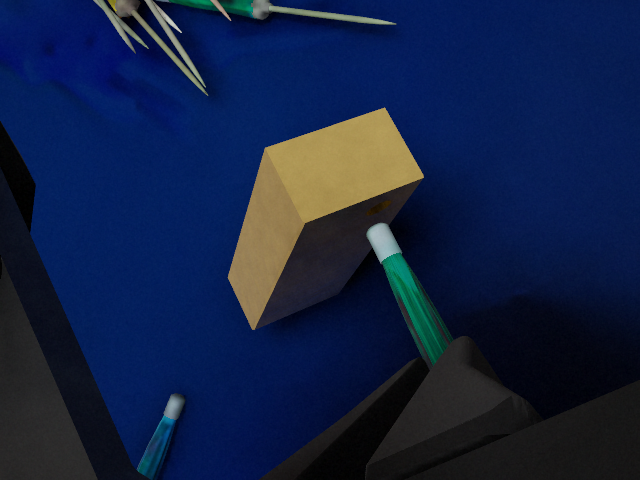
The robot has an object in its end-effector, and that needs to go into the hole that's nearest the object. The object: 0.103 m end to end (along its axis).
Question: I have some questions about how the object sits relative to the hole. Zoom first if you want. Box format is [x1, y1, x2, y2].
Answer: [320, 150, 490, 320]
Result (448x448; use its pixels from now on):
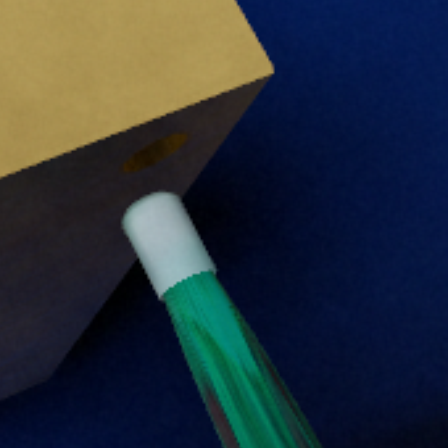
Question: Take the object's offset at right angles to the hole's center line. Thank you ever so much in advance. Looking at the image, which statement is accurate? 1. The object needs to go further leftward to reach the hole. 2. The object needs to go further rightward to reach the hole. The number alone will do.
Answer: 2
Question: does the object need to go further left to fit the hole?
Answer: no
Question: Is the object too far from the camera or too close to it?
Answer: Too close to the camera, by 9.6 mm.
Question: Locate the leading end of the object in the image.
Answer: (144,200)
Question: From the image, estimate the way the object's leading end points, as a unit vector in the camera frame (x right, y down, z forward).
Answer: [-0.42, -0.86, 0.29]
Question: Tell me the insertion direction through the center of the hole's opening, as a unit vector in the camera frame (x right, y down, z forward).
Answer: [-0.44, -0.86, 0.26]
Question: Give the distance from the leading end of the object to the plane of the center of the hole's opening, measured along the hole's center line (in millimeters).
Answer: 5.9
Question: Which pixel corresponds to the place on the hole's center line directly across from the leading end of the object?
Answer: (185,208)
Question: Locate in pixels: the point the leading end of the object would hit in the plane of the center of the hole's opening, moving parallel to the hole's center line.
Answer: (113,142)
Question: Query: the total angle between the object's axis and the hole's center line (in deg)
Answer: 2
